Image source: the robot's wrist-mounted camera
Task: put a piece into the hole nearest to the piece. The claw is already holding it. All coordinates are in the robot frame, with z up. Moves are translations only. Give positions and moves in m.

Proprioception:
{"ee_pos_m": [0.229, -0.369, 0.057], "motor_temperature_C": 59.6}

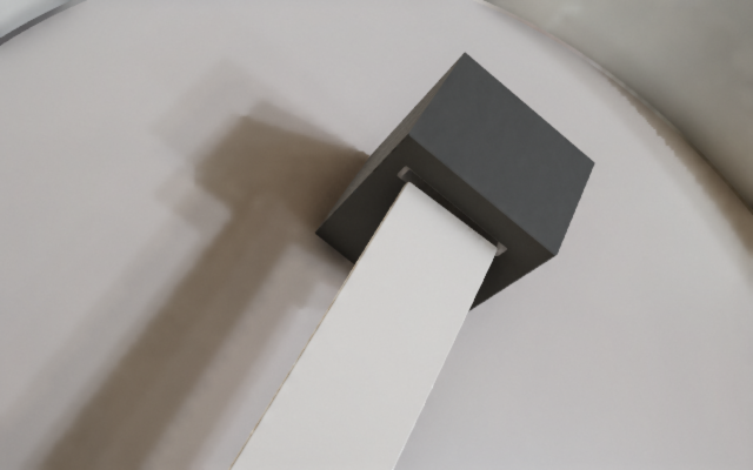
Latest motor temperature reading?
59.6 C
